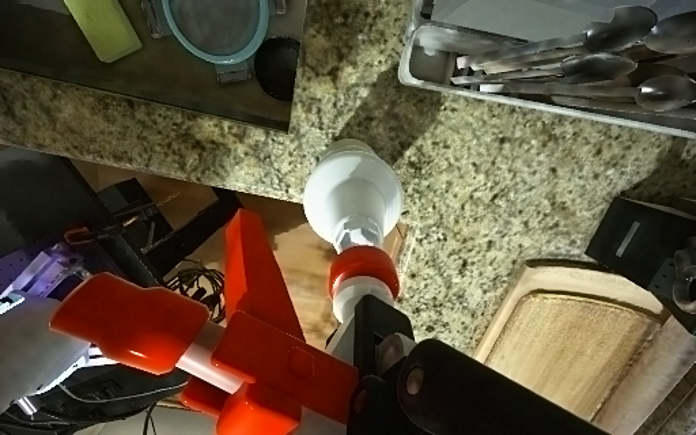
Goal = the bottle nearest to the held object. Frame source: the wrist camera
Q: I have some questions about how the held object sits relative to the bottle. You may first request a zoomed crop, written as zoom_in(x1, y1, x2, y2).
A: zoom_in(290, 190, 430, 330)
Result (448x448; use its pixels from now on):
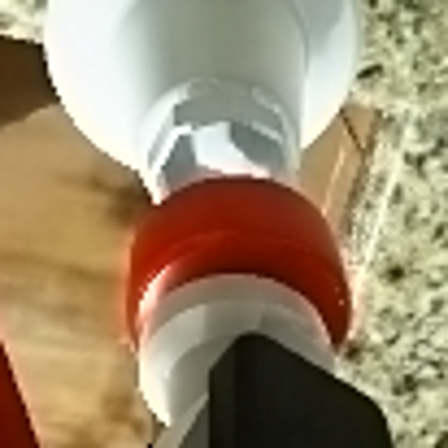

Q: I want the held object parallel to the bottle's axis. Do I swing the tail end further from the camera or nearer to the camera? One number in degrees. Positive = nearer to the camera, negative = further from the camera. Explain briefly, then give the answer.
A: If it were straight, the held object would be seen about 32° from end-on
It's seen about 36° from end-on
Its tail end leans 36 - 32 = 4° further from the camera, so its leading end points nearer to the camera
=> +4

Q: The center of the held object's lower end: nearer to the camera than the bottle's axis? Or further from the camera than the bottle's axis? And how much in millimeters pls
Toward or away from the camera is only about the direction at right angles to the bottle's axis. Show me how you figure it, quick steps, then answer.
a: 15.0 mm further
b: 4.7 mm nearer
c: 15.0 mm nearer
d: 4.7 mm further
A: Leading end at (233, 265), bottle at (224, 183)
Gap along the axis ≈ 19.7 mm
Pushed straight on, it lands at (225, 207)
Its miss has a component of 23.5 px further from the camera
Scale that way ≈ 5.05 px/mm
Offset = 23.5 / 5.05 = 4.7 mm
=> d

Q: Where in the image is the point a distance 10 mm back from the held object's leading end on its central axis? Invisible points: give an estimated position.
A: (237, 305)

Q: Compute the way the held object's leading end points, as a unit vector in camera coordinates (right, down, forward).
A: [-0.01, -0.41, 0.91]

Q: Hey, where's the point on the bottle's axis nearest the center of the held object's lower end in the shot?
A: (232, 239)

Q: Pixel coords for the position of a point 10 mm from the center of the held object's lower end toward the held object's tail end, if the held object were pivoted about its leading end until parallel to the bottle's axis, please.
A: (238, 301)
